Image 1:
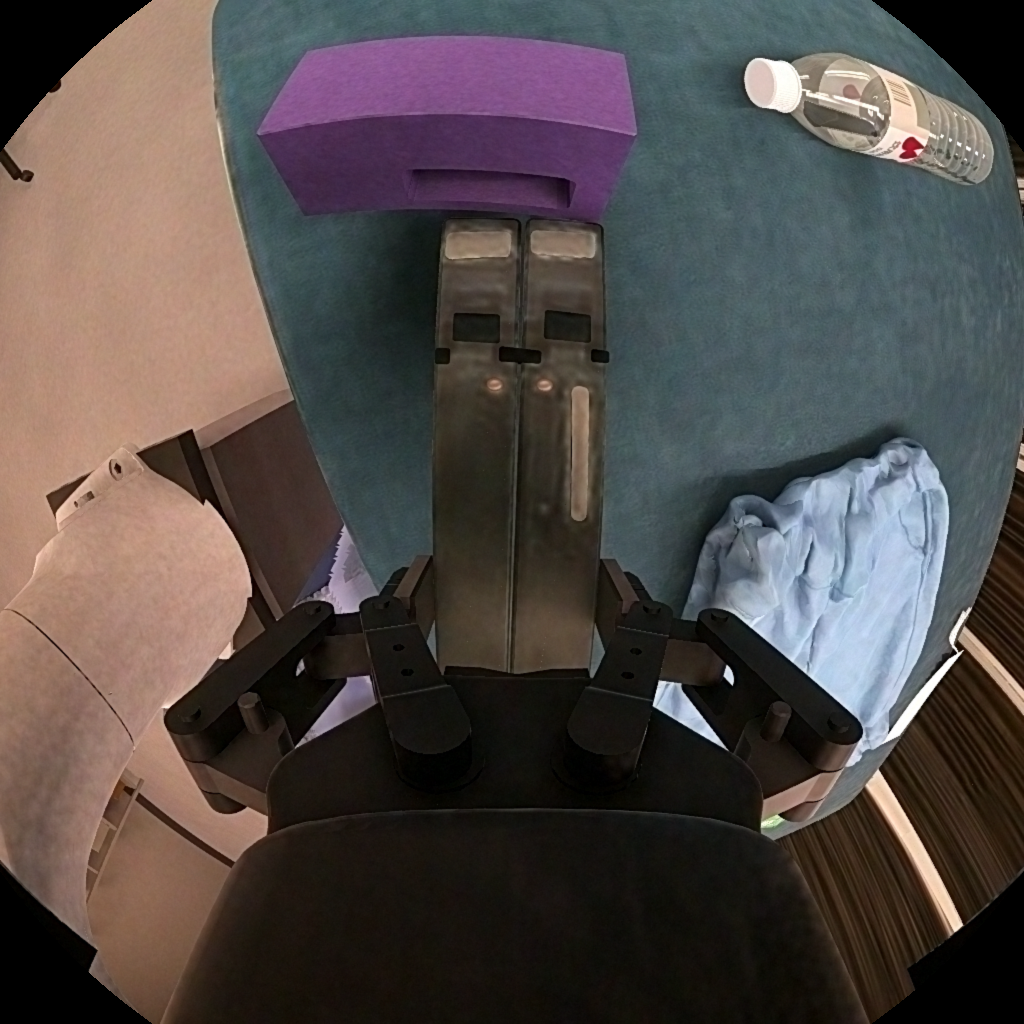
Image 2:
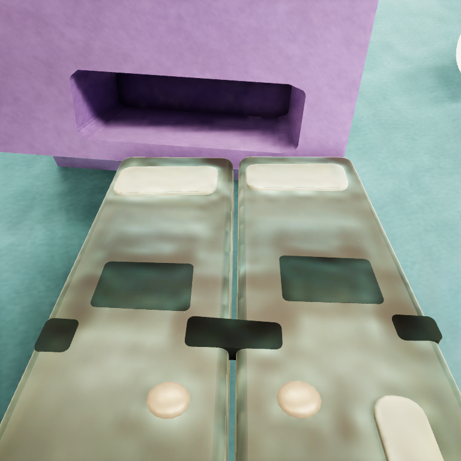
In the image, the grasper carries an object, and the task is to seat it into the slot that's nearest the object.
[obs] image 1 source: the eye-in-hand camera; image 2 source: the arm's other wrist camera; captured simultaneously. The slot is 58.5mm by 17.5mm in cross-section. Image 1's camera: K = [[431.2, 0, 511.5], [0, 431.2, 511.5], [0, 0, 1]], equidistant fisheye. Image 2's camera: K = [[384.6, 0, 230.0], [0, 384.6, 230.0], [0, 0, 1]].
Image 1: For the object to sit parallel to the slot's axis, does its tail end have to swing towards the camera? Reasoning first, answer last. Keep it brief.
Leading end at (523, 225)
50 mm back along its center line: (519, 350)
If it were straight, that would be at (514, 344)
The difference has a component of 7.6 px away from the camera
At about 1.08 px/mm, that's 7.6 / 1.08 = 7.0 mm
Its tail end leans asin(7.0 / 50) = 8° that way, so its leading end points towards the camera
Answer: yes
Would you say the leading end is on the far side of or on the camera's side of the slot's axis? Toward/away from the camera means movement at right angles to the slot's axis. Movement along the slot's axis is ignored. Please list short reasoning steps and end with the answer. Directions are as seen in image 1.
Image 1: leading end at (523, 225), slot at (488, 187)
Image 2: leading end at (235, 179), slot at (187, 113)
Let g be the gap along the axis, d the offset away from image 1's camera, and s the offset to the right in image 1
s ≈ 13.7 mm
In image 1 it looks 13.2 mm out along the axis: 0.74 g + 0.67 d - 0.04 s = 13.2
In image 2 it looks 7.3 mm out along the axis: 0.29 g + 0.83 d - 0.48 s = 7.3
Solving: g = 5.0 mm, d = 15.0 mm
Answer: far side
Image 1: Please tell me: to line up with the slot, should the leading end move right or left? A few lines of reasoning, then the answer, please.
Leading end at (523, 225), slot at (488, 187)
Gap along the axis ≈ 5.1 mm
Pushed straight in, it lands at (523, 215)
Its miss has a component of 38.6 px right
Scale that way ≈ 2.81 px/mm
Offset = 38.6 / 2.81 = 13.7 mm
Answer: left
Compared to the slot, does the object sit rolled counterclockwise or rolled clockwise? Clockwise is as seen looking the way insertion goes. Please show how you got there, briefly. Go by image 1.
Across its leading end, its midline runs from (446, 225) to (599, 230)
Matched to the slot, that would run from (446, 223) to (598, 232)
So it's rolled about 4° counterclockwise
Answer: counterclockwise
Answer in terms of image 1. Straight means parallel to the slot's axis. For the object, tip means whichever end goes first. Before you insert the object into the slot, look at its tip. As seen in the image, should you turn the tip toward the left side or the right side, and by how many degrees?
The right side, 3 degrees
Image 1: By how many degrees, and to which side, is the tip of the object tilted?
3° to the left
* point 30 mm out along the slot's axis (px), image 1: (479, 253)
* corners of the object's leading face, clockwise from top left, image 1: (443, 215), (602, 221), (595, 239), (449, 234)
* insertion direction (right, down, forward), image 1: [0.07, -1.00, -0.01]
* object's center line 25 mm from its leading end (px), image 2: (234, 242)
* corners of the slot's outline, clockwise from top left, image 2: (68, 69), (307, 85), (296, 154), (78, 138)
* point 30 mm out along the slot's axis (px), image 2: (162, 154)
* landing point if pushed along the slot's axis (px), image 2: (236, 172)
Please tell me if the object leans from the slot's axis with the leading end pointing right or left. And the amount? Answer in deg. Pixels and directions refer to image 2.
4 degrees left
